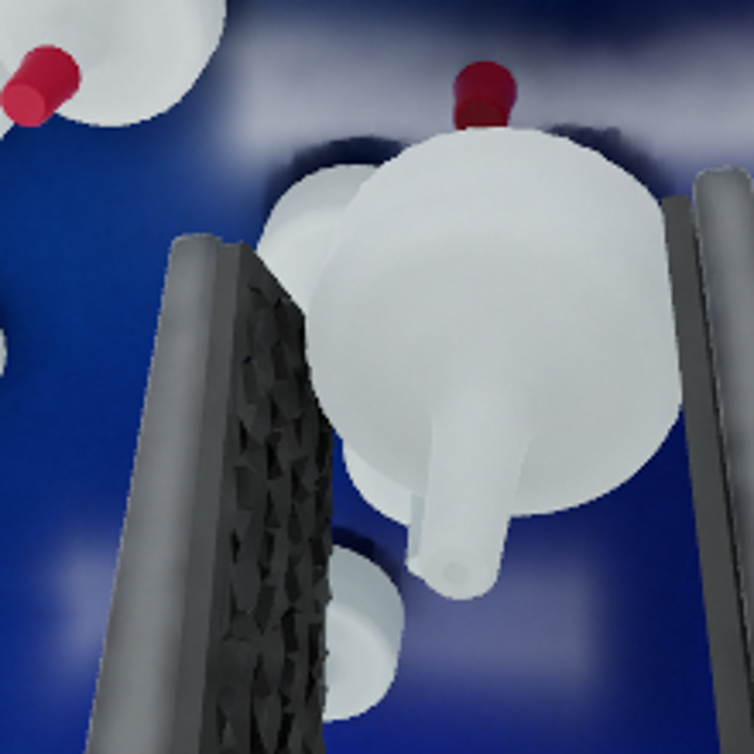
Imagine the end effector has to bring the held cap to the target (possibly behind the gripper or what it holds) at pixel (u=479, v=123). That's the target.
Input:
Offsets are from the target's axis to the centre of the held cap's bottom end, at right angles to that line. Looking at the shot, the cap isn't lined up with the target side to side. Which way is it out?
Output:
Right

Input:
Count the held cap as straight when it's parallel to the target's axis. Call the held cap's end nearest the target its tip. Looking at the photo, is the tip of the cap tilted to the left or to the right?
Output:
To the right.

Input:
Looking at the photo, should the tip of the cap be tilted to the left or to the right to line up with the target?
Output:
To the left.

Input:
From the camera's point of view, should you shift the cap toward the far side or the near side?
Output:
The far side

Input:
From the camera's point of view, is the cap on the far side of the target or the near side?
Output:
The near side
